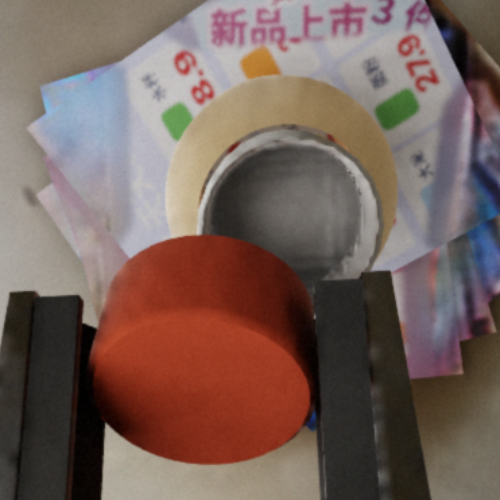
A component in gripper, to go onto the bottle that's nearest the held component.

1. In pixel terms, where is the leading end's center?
(208, 322)
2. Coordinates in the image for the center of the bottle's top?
(289, 230)
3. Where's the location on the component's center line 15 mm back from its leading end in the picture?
(202, 378)
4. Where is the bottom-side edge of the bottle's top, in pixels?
(285, 319)
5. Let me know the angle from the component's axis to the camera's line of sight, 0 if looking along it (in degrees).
42.0°
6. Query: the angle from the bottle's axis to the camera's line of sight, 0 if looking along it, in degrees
10.6°
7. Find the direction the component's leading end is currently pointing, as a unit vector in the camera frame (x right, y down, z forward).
[0.08, -0.70, 0.71]
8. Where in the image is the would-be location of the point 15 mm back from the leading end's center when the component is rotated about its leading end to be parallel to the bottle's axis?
(203, 348)
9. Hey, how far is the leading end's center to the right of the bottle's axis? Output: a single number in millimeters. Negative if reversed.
-15.2
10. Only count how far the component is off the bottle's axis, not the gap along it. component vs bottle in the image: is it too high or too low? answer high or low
low
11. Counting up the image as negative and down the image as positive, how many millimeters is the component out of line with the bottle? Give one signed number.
+16.3 mm
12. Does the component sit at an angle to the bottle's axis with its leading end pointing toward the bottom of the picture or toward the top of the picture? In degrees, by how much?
up, 24.1°
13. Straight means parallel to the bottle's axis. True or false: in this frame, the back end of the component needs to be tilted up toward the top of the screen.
True
